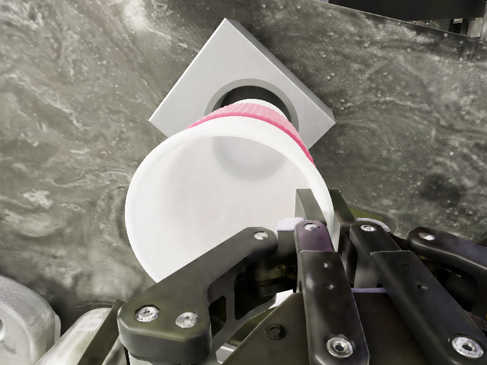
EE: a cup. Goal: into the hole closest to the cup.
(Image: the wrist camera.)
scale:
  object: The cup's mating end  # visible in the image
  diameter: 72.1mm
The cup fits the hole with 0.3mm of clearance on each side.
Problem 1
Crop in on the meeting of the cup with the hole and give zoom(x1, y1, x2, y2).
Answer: zoom(70, 0, 350, 280)
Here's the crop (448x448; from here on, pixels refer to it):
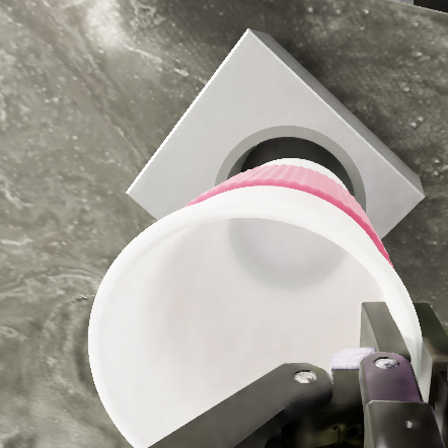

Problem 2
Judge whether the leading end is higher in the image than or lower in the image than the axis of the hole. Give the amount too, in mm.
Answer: Lower, 6.7 mm

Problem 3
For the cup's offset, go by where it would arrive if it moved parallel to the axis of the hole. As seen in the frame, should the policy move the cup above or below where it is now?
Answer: Above

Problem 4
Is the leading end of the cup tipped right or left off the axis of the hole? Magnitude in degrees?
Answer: Left, 5 degrees

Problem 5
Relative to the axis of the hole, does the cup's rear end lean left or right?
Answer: Right

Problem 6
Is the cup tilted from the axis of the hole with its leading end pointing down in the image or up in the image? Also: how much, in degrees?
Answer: Down, 1 degree

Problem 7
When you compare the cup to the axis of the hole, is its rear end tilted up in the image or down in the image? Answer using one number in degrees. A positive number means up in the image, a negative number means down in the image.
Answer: 1
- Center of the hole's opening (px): (288,205)
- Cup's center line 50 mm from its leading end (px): (284,250)
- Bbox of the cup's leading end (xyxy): [227, 158, 355, 283]
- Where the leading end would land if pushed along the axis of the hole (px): (294,218)
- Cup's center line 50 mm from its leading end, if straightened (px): (274,252)
